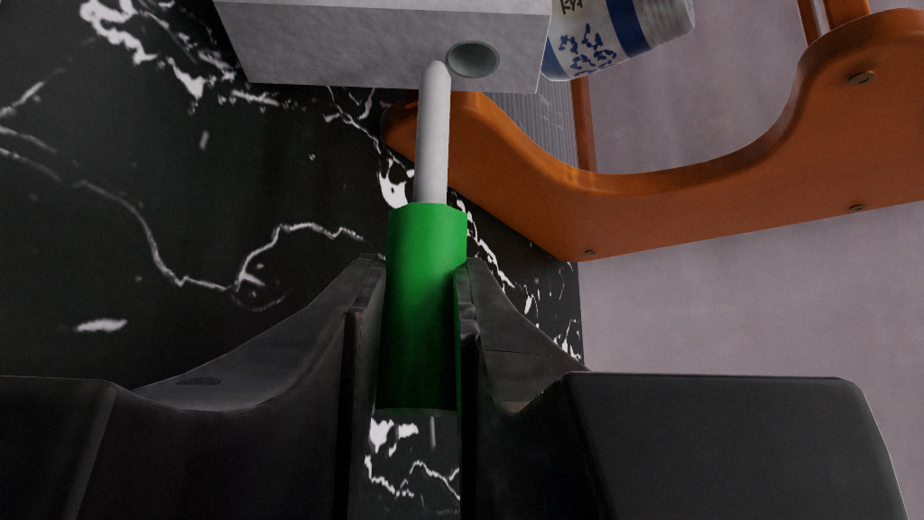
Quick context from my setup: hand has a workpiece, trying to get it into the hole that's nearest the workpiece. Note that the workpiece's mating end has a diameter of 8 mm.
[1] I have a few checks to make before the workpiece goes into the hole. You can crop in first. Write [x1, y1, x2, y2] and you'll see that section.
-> [340, 0, 540, 200]
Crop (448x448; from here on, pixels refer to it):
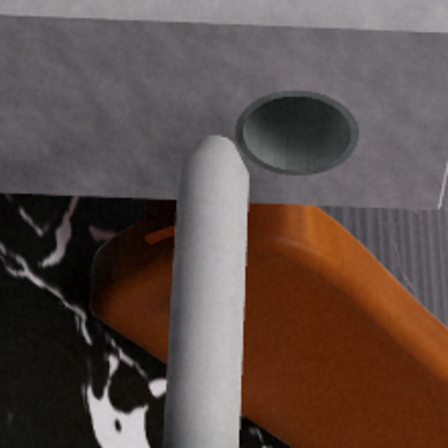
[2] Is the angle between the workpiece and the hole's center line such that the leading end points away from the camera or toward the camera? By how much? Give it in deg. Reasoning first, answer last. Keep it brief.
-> If it were straight, the workpiece would be seen about 49° from end-on
It's seen about 54° from end-on
Its tail end leans 54 - 49 = 5° away from the camera, so its leading end points toward the camera
Answer: Toward, 5 degrees
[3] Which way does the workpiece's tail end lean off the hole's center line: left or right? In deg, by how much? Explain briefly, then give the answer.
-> Leading end at (215, 146)
30 mm back along its center line: (204, 380)
If it were straight, that would be at (200, 369)
The difference has a component of 3.7 px right
At about 9.4 px/mm, that's 3.7 / 9.4 = 0.4 mm
Its tail end leans asin(0.4 / 30) = 1° that way, so its leading end points left
Answer: Right, 1 degree
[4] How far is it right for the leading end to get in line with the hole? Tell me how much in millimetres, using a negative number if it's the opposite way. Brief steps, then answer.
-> Leading end at (215, 146), hole at (297, 134)
Gap along the axis ≈ 6.5 mm
Pushed straight in, it lands at (217, 102)
Its miss has a component of 80.7 px left
Scale that way ≈ 8.5 px/mm
Offset = 80.7 / 8.5 = 9.5 mm
Answer: 9.5
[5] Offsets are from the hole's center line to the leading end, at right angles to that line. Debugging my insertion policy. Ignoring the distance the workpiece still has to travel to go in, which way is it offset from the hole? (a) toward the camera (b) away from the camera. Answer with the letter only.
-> a
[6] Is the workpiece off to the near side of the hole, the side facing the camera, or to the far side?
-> near
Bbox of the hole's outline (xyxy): [243, 96, 350, 170]
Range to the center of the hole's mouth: 17.6 cm
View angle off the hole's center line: 49 degrees
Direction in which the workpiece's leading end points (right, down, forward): [0.03, -0.95, 0.33]
